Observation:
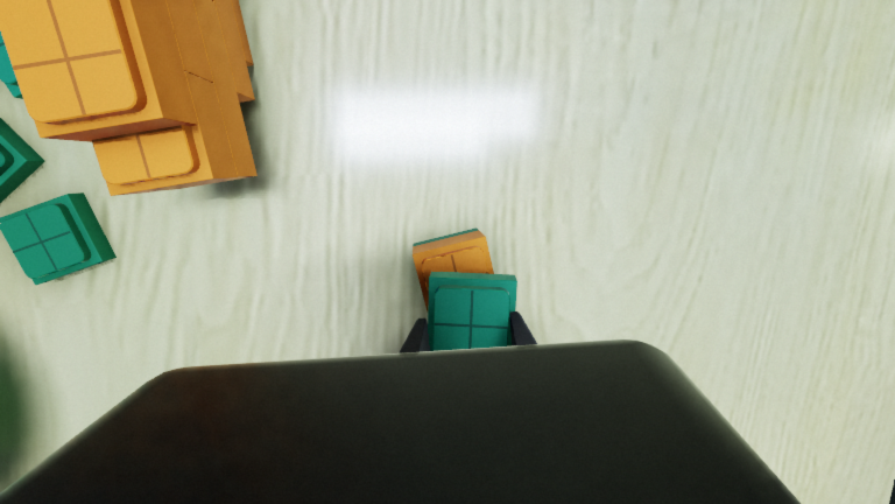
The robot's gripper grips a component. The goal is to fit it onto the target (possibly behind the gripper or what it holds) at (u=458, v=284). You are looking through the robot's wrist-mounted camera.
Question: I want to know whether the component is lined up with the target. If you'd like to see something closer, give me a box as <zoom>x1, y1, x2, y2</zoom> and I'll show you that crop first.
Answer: <zoom>350, 210, 540, 400</zoom>
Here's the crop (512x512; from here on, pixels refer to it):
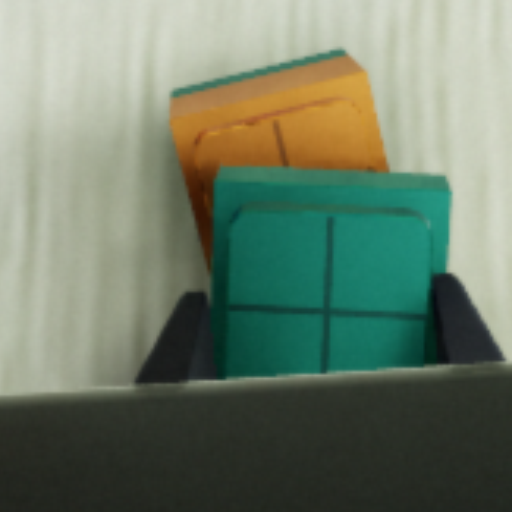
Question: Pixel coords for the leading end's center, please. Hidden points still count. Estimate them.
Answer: (328, 277)
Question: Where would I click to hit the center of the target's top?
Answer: (294, 200)
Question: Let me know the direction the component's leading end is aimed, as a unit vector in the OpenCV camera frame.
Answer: [0.06, -0.18, 0.98]
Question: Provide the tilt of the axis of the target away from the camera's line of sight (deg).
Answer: 16 degrees
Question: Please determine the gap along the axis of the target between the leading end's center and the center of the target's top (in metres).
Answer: 0.0150 m
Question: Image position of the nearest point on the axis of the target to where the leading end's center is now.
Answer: (303, 227)
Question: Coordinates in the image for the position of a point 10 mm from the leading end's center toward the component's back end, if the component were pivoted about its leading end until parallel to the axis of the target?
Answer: (337, 301)
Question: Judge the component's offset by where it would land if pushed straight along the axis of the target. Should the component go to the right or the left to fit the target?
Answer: It should go to the left.
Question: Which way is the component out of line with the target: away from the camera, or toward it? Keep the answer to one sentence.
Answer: It is out of line away from the camera.
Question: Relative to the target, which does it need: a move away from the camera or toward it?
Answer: toward
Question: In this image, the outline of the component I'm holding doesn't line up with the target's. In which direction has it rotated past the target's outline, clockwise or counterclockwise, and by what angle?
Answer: Clockwise, 15°.
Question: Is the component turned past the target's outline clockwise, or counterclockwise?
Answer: clockwise
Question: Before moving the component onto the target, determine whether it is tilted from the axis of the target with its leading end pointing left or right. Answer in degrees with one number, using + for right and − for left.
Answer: 7
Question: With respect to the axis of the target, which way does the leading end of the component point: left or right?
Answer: right
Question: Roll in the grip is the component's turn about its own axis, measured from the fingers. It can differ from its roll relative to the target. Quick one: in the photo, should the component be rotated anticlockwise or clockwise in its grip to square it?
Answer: It should be rotated anticlockwise in its grip.
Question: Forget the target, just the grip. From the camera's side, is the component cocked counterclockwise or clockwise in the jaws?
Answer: clockwise
